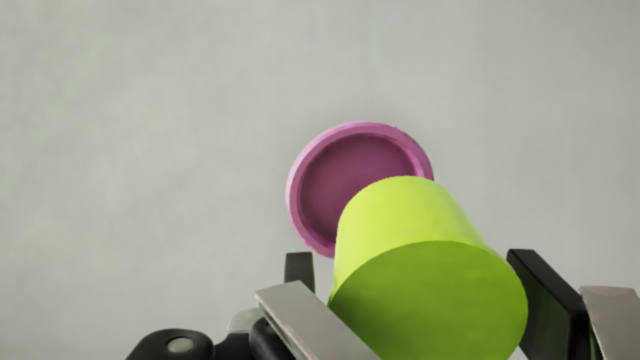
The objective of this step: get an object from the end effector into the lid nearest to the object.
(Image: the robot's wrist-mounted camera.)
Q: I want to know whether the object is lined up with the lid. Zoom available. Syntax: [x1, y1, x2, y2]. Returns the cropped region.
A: [210, 30, 520, 340]
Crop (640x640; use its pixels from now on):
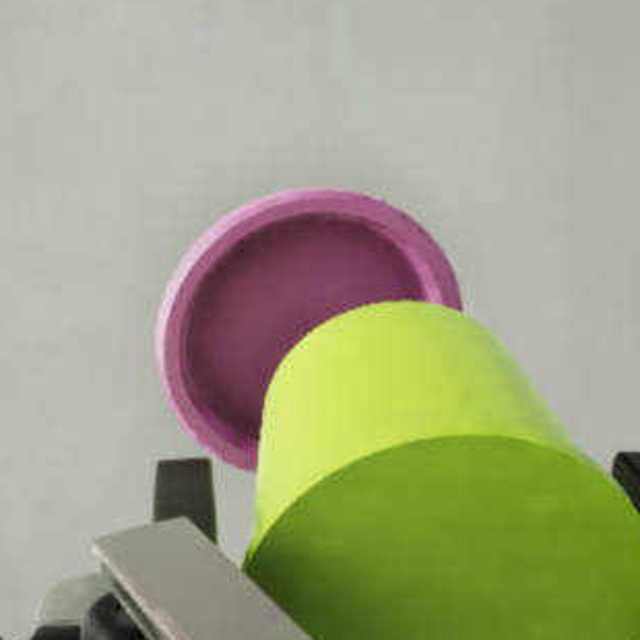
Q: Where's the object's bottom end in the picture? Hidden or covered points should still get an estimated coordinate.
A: (392, 408)
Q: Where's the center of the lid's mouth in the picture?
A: (312, 338)
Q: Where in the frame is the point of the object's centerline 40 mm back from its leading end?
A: (451, 570)
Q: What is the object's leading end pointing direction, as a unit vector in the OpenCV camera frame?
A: [-0.06, -0.40, 0.91]
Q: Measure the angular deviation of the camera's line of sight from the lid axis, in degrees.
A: 19°
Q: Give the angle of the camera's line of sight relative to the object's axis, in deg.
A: 30°
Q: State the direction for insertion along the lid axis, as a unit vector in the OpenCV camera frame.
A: [-0.13, -0.23, 0.96]
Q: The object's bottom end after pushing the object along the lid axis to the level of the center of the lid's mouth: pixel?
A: (354, 363)
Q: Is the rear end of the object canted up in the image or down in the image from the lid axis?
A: Down
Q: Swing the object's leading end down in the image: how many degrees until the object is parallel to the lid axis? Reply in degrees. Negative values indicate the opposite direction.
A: 10
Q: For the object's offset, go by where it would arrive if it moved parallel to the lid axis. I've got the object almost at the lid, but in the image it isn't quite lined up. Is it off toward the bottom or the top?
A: bottom
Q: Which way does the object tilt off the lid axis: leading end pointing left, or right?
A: Right
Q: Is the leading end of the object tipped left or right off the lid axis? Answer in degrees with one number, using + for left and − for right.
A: -4
